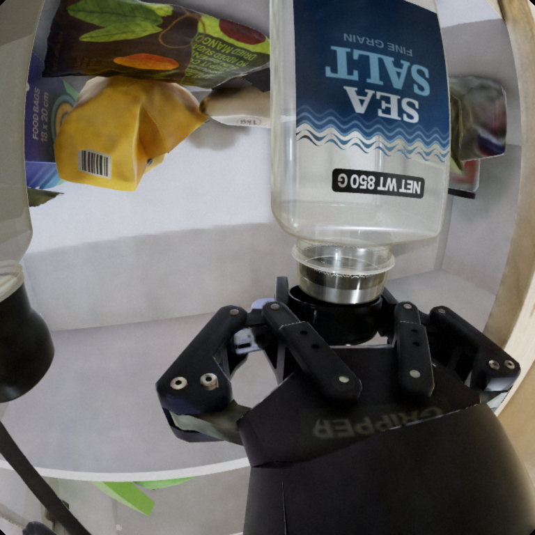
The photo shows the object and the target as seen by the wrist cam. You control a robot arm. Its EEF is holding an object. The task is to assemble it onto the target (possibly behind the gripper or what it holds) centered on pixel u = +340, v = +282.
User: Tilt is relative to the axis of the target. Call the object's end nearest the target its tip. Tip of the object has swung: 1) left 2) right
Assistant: 1

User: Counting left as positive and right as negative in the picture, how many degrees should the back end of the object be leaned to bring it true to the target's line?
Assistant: 2°

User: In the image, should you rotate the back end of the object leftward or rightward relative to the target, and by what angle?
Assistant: Leftward, 2°

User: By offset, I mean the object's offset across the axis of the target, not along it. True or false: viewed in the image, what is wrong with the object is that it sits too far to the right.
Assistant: False

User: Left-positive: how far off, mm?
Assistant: 2.5 mm

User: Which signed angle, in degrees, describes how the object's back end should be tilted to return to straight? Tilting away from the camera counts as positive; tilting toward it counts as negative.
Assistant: +11°

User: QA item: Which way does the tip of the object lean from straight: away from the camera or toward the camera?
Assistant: The tip leans 11° away from the camera.

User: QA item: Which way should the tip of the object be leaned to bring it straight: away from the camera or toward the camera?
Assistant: The tip should be leaned 11° toward the camera.
